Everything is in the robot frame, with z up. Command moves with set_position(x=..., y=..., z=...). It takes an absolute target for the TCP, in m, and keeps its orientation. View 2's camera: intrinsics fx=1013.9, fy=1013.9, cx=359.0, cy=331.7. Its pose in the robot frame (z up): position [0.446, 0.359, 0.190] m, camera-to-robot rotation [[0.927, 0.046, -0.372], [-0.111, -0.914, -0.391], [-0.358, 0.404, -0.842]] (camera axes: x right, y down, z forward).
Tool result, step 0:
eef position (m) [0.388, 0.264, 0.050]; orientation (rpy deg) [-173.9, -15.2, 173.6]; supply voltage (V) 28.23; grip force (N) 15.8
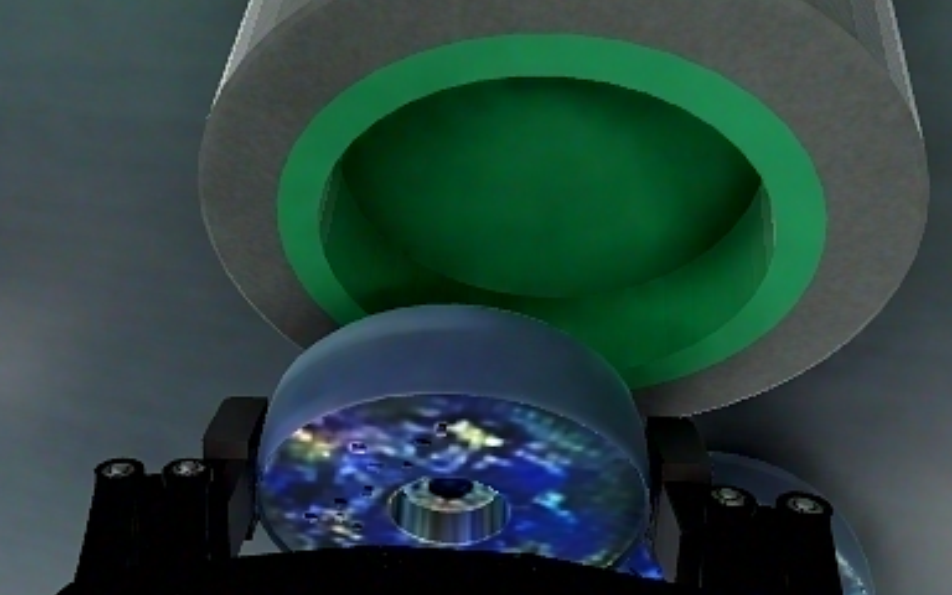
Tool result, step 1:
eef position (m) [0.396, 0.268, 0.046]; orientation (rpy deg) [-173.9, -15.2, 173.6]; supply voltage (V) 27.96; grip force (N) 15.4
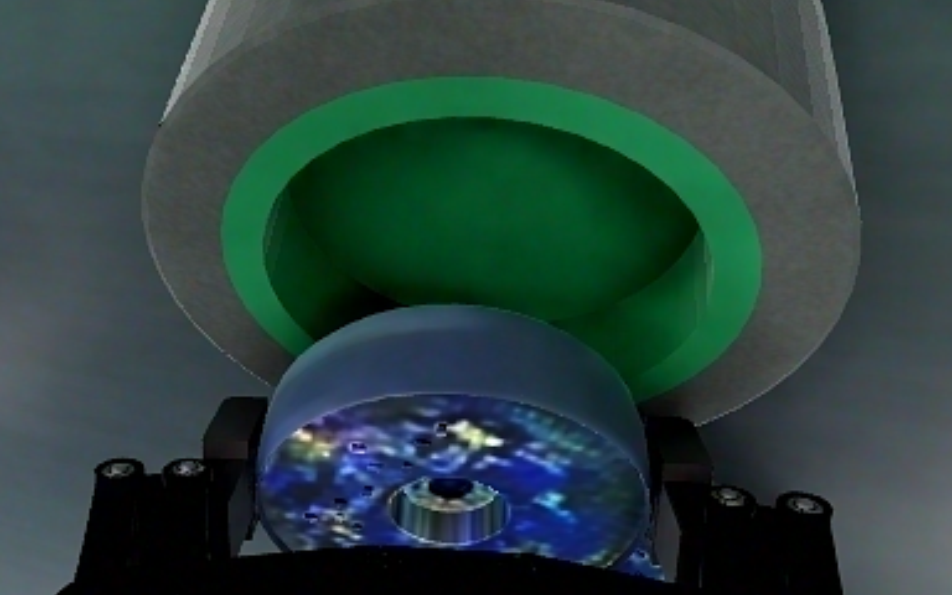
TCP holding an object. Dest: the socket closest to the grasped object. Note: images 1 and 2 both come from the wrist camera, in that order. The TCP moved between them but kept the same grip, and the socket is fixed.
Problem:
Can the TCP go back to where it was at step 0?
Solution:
set_position(x=0.388, y=0.264, z=0.050)

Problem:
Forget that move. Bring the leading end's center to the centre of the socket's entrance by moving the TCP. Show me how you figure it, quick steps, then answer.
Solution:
Now at [0.396, 0.268, 0.046]
Move by [0.010, 0.030, 0.011]
x: 0.396 + 0.010 = 0.406
y: 0.268 + 0.030 = 0.298
z: 0.046 + 0.011 = 0.057
So: set_position(x=0.406, y=0.298, z=0.057)
